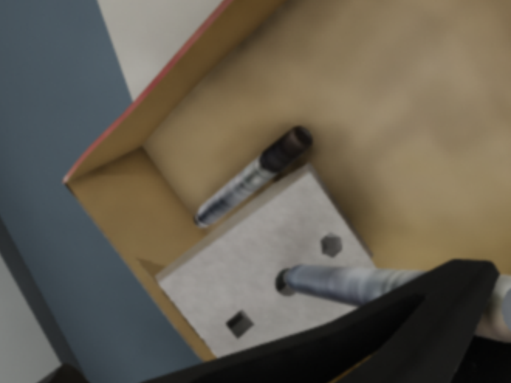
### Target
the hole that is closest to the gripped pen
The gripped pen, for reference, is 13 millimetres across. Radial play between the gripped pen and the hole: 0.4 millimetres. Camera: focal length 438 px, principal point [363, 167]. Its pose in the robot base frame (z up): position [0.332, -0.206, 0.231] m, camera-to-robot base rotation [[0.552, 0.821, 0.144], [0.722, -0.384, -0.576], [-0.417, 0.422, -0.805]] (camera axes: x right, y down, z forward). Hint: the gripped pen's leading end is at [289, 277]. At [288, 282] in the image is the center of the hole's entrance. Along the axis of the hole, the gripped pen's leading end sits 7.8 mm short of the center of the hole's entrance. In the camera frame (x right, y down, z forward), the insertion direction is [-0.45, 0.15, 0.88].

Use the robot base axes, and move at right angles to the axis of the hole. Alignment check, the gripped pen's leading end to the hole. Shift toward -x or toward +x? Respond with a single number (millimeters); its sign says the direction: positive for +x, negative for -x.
3.5
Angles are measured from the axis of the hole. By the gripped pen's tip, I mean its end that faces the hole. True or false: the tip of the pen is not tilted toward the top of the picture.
True
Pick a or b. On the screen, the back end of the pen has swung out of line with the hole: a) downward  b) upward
b
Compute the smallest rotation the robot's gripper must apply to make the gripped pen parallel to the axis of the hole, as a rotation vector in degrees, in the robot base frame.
[1, 0, -1]
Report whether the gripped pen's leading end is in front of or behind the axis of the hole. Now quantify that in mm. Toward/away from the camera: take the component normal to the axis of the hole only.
2.6 mm in front
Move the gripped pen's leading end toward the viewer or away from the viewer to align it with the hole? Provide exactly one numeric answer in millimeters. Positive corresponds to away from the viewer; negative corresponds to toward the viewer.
2.6
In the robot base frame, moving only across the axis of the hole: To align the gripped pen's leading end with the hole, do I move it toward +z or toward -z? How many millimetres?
0.4 mm +z
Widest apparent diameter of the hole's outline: 29 px
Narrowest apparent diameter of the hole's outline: 26 px
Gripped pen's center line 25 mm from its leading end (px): [307, 279]
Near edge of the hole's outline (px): [275, 278]
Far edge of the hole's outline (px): [301, 285]
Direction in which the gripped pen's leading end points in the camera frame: [-0.46, 0.17, 0.87]
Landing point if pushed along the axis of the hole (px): [285, 276]
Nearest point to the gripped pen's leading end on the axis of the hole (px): [293, 283]
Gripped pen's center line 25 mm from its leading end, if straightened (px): [306, 281]
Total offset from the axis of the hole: 3.5 mm
